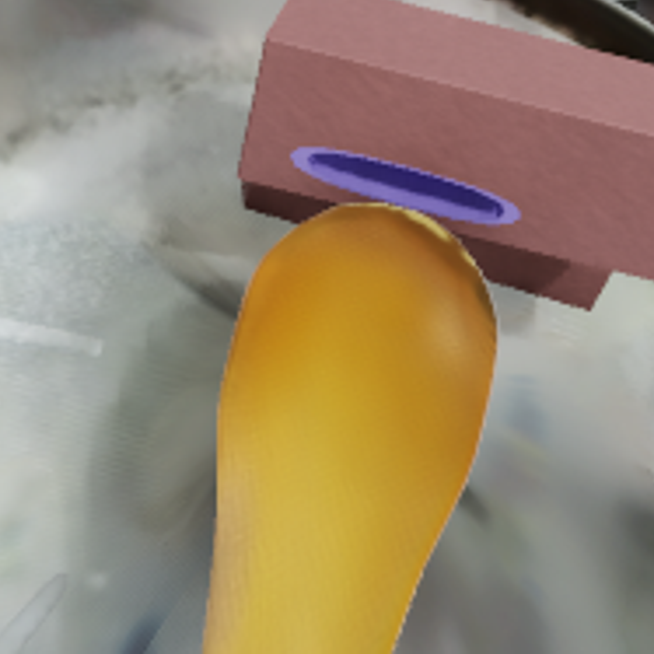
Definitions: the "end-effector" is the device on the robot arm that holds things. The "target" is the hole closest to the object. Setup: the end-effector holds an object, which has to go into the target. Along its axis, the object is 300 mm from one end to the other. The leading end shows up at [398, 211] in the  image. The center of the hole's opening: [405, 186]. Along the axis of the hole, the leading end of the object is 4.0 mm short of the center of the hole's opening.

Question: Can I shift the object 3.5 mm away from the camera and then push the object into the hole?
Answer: No. That move goes the wrong way. Tilt the object's tail end 4 degrees towards the camera, pivoting on its leading end. Move the object 3.5 mm towards the camera. Then push it straight in.
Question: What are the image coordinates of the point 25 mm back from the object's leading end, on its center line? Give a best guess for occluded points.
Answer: [378, 296]
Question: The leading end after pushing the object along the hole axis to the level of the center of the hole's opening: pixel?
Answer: [401, 201]
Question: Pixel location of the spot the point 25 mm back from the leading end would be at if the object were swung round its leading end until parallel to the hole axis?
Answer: [380, 289]
